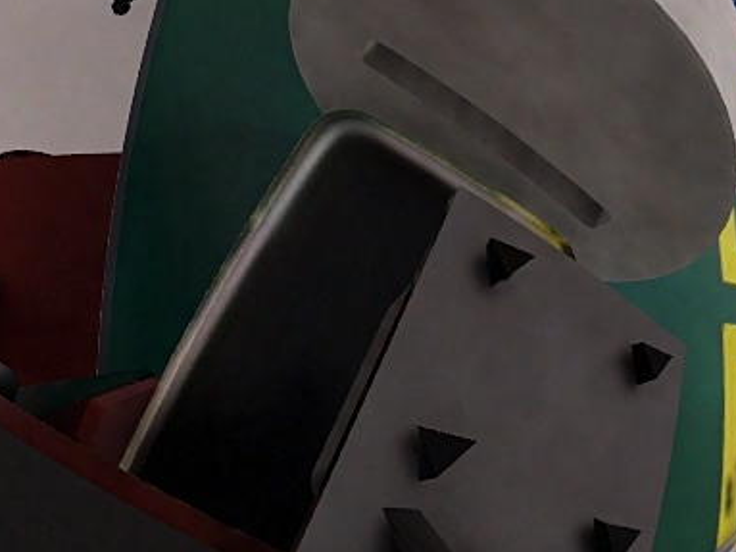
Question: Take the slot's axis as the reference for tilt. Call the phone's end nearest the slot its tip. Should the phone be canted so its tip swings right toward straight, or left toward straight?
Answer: Right

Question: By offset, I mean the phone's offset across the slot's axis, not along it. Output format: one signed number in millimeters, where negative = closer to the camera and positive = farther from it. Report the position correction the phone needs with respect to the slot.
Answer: -2

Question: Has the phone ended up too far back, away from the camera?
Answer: Yes

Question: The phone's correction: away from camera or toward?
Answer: Toward the camera.
